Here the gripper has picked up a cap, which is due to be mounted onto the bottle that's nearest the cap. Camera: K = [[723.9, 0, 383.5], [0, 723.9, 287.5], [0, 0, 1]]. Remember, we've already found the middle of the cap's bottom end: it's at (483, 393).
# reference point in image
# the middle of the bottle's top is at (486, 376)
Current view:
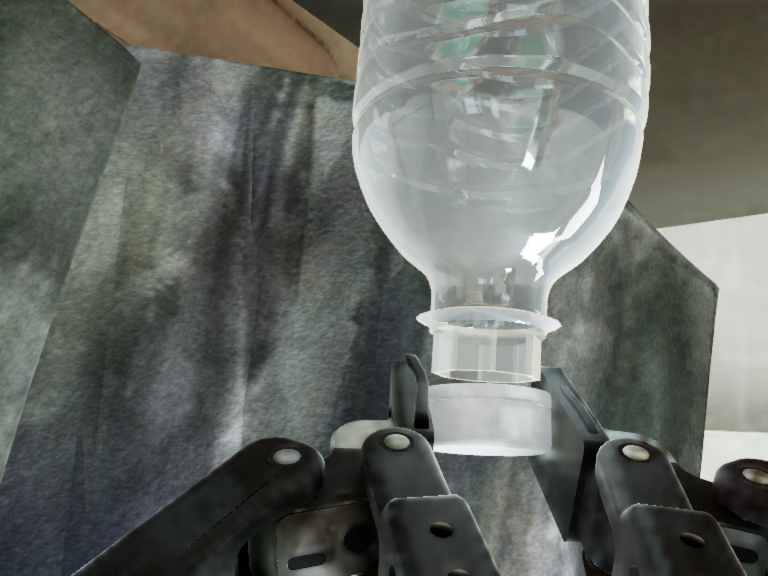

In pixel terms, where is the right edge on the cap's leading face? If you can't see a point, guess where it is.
(550, 395)
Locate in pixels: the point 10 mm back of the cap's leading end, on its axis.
(482, 440)
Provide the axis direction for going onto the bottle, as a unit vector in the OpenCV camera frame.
[0.07, -0.97, 0.23]
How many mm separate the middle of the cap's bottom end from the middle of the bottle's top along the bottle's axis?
3.5 mm
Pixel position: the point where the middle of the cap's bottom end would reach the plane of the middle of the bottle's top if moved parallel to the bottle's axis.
(484, 377)
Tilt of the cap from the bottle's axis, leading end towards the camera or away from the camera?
away
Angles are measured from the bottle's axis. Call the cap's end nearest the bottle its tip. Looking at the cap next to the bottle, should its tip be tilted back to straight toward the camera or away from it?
Its tip should be tilted back toward the camera.
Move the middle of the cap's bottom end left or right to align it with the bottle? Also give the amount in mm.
0.4 mm right
